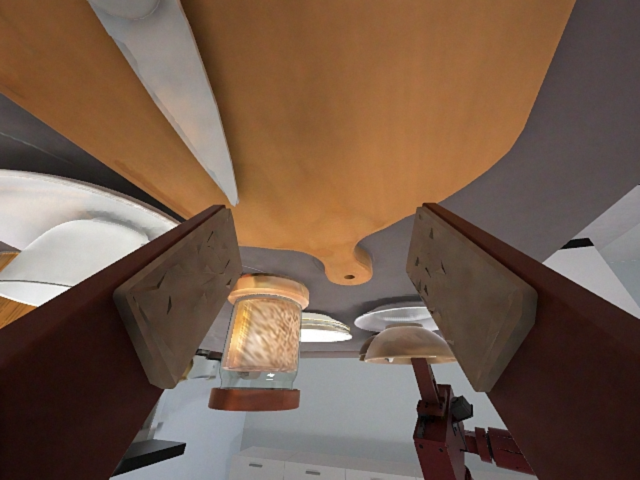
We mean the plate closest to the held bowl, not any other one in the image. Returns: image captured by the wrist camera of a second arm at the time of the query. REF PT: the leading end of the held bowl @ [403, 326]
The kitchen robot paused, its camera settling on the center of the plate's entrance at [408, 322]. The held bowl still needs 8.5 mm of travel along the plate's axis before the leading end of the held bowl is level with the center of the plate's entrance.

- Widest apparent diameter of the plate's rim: 112 px
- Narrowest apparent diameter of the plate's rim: 23 px
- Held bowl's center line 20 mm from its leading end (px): [405, 340]
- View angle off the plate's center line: 78 degrees
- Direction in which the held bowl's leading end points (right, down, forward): [0.02, -0.84, 0.54]
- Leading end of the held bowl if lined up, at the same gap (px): [409, 328]
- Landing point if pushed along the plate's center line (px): [402, 321]

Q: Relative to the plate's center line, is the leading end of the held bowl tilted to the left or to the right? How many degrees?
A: 0 degrees
